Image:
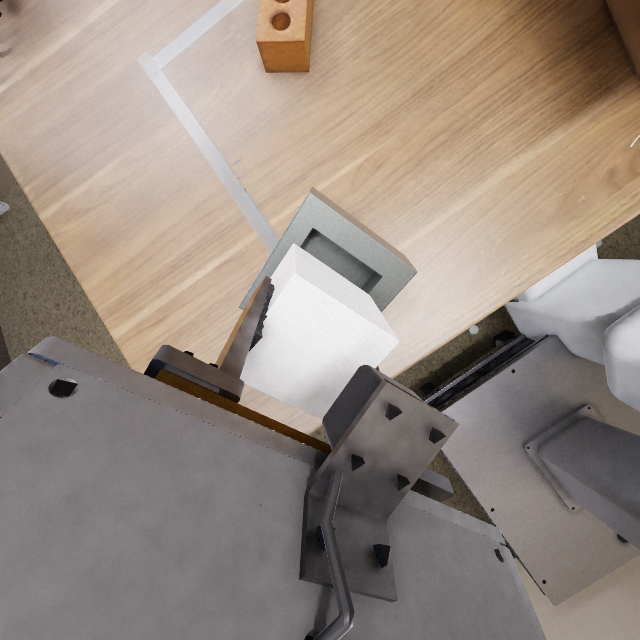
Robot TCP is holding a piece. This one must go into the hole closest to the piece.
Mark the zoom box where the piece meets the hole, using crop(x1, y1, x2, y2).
crop(120, 130, 410, 420)
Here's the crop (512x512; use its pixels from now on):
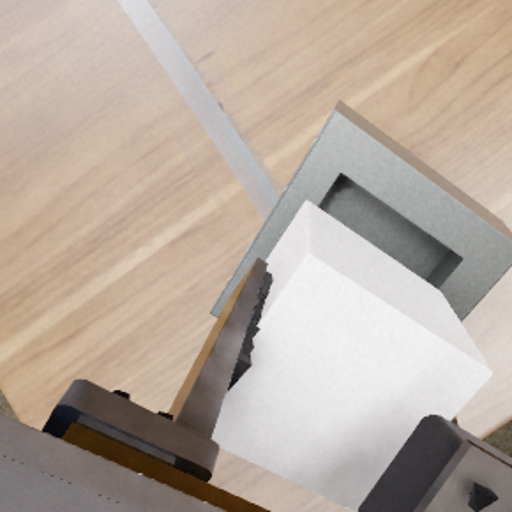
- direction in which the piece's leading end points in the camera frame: [-0.09, -0.44, 0.89]
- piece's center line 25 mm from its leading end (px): (332, 340)
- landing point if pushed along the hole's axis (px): (333, 281)
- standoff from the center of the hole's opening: 31.6 mm
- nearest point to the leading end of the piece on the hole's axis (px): (360, 306)
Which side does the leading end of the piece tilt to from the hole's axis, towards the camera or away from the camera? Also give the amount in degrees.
3 degrees away
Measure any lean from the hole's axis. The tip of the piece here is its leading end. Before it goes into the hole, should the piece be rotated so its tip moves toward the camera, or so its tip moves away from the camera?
It should be rotated so its tip moves toward the camera.
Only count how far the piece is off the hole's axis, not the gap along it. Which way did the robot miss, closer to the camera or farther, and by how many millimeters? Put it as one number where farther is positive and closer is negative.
+3.9 mm
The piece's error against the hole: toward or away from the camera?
Away
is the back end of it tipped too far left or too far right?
right
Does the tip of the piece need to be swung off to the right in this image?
Yes.
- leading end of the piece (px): (329, 312)
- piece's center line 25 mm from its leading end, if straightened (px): (325, 343)
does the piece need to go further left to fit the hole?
no
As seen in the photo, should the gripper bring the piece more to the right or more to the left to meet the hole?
It should bring it more to the right.
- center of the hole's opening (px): (360, 275)
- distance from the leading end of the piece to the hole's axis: 12.7 mm
